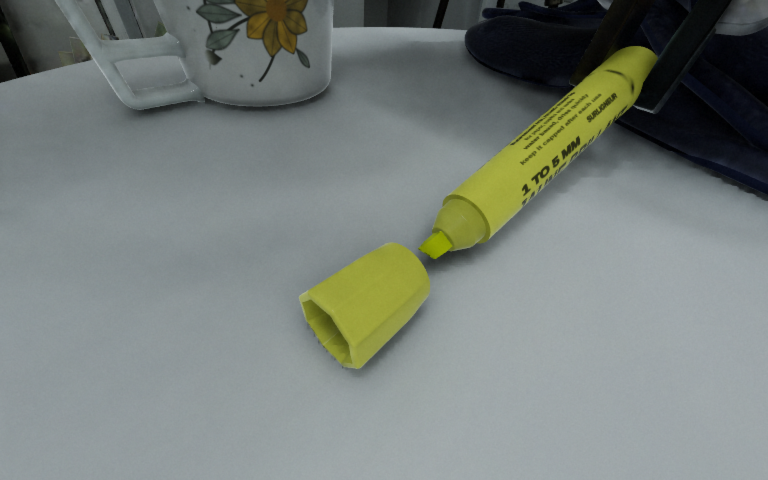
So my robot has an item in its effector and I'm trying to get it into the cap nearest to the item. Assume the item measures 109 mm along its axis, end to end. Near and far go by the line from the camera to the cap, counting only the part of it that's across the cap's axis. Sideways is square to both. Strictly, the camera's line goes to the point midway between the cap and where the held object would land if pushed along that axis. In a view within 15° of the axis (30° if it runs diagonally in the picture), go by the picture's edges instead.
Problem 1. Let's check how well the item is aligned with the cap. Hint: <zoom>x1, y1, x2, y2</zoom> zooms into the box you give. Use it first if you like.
<zoom>350, 130, 520, 300</zoom>
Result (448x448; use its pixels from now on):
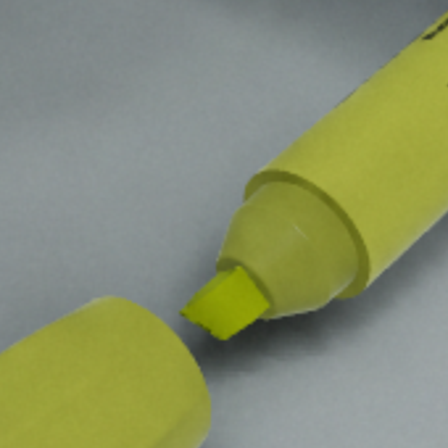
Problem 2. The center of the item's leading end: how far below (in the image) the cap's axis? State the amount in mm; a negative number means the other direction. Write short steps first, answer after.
Leading end at [192, 328], cap at [142, 373]
Gap along the axis ≈ 7.2 mm
Pushed straight in, it lands at [141, 367]
Its miss has a component of 6.1 px up in the image
Scale that way ≈ 11.12 px/mm
Offset = 6.1 / 11.12 = 0.5 mm
Answer: -0.5
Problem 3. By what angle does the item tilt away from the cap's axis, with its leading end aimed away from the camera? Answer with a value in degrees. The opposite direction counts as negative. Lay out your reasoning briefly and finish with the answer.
Leading end at [192, 328]
30 mm back along its center line: [385, 156]
If it were straight, that would be at [357, 201]
The difference has a component of 55.1 px towards the camera
At about 7.55 px/mm, that's 55.1 / 7.55 = 7.3 mm
Its rear end leans asin(7.3 / 30) = 14° that way, so its leading end points away from the camera
Answer: 14
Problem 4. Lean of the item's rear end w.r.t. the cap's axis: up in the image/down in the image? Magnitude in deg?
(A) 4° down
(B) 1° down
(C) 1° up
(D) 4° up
D
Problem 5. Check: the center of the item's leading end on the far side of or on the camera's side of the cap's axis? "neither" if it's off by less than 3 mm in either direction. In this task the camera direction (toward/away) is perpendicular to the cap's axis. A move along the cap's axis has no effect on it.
neither
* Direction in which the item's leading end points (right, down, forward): [-0.73, 0.60, -0.33]
